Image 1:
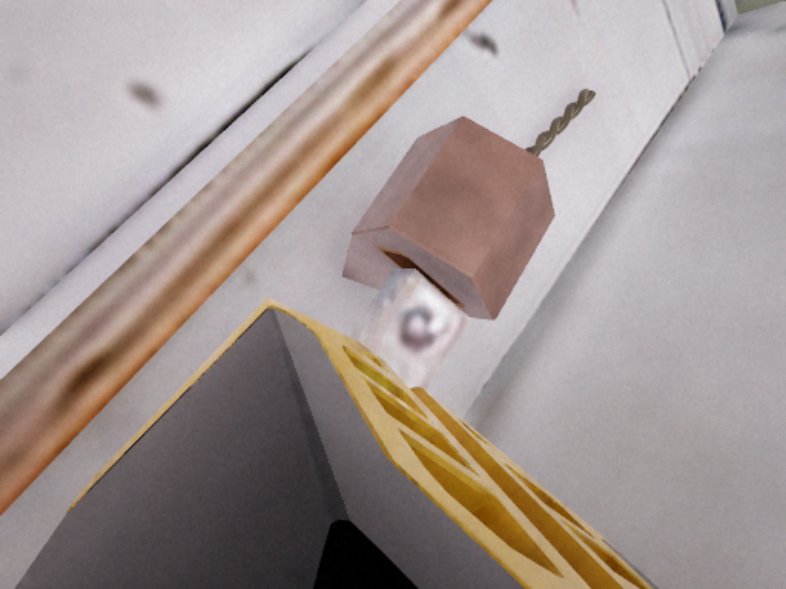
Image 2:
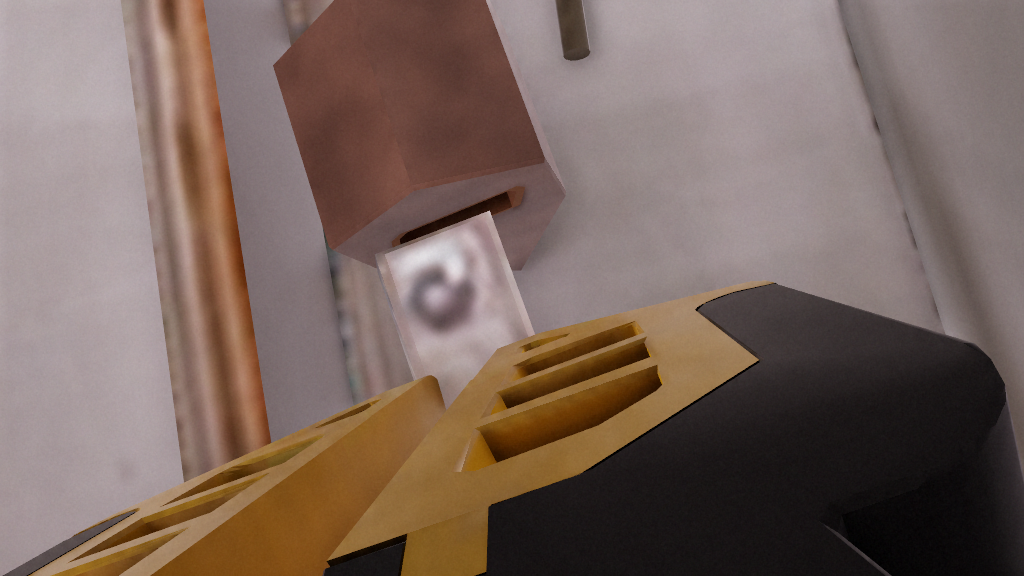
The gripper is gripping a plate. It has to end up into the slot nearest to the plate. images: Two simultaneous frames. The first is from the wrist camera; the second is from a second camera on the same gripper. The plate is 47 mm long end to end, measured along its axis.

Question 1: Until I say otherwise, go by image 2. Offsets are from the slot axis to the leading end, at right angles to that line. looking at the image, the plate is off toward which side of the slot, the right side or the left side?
the left side
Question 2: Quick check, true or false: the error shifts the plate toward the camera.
True
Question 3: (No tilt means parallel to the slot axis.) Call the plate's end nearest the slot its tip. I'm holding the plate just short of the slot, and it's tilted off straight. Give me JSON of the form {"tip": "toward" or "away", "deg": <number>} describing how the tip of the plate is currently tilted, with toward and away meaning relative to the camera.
{"tip": "toward", "deg": 2.2}
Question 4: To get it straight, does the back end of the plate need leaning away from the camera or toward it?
Toward the camera
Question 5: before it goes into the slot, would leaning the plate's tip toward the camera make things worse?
yes
